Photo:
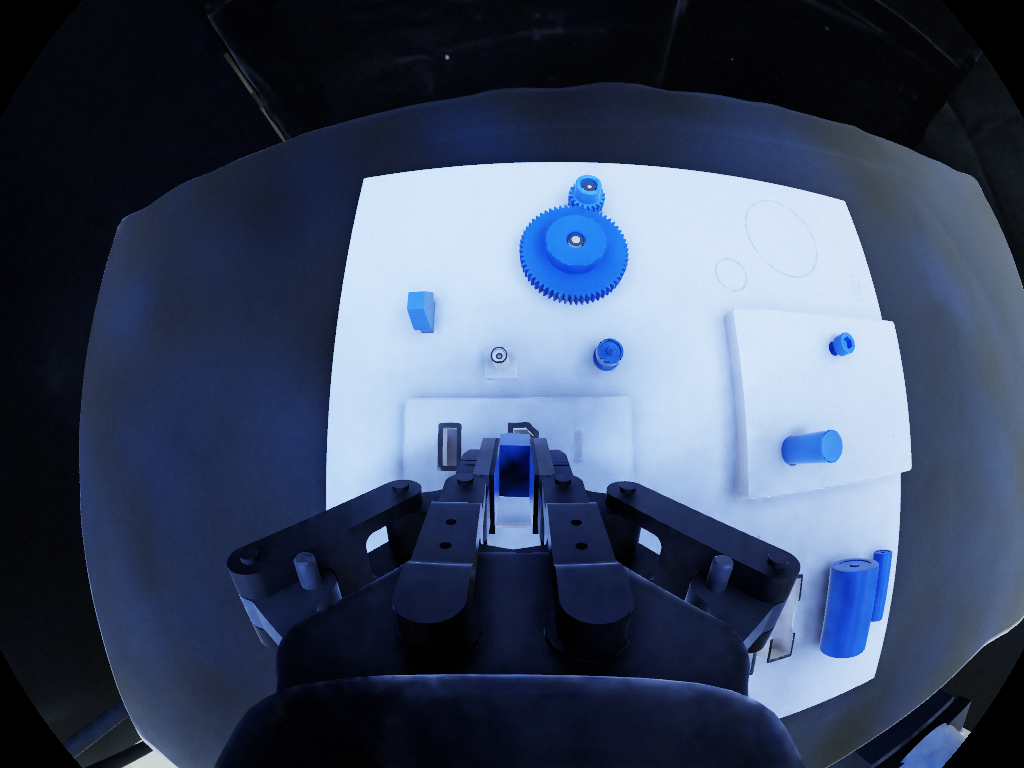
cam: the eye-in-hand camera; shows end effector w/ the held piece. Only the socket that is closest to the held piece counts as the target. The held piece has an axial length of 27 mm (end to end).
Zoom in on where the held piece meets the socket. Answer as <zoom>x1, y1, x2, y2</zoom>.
<zoom>470, 410, 570, 510</zoom>
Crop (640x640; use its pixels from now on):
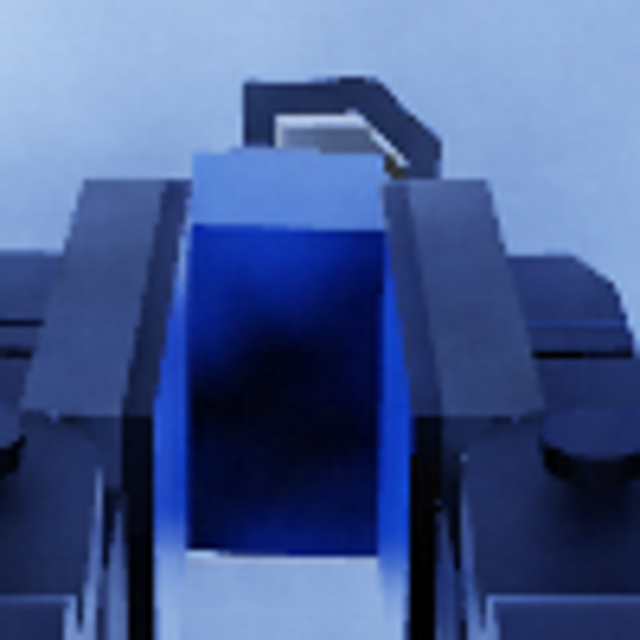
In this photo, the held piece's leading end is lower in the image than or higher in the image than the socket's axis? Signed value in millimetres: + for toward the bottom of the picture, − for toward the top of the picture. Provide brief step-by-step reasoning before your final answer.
Leading end at (282, 261), socket at (337, 233)
Gap along the axis ≈ 19.9 mm
Pushed straight in, it lands at (296, 268)
Its miss has a component of 34.7 px toward the bottom of the picture
Scale that way ≈ 12.89 px/mm
Offset = 34.7 / 12.89 = 2.7 mm
Final answer: 2.7
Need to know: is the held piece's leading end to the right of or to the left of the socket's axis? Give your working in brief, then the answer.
Leading end at (282, 261), socket at (337, 233)
Gap along the axis ≈ 19.9 mm
Pushed straight in, it lands at (296, 268)
Its miss has a component of 41.4 px to the left
Scale that way ≈ 12.94 px/mm
Offset = 41.4 / 12.94 = 3.2 mm
Final answer: left
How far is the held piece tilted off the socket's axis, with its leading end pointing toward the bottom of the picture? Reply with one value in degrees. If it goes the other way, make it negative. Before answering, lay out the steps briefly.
Leading end at (282, 261)
20 mm back along its center line: (283, 357)
If it were straight, that would be at (264, 254)
The difference has a component of 103.2 px toward the bottom of the picture
At about 16.1 px/mm, that's 103.2 / 16.1 = 6.4 mm
Its back end leans asin(6.4 / 20) = 19° that way, so its leading end points toward the top of the picture
Final answer: -19
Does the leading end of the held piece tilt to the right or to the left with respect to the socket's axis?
left
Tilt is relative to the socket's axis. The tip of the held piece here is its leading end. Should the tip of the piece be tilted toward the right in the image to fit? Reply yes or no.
yes
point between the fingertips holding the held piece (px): (283, 369)
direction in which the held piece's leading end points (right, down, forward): [0.00, -0.13, 0.99]
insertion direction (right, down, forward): [0.06, 0.19, 0.98]
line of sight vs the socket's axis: 3 degrees
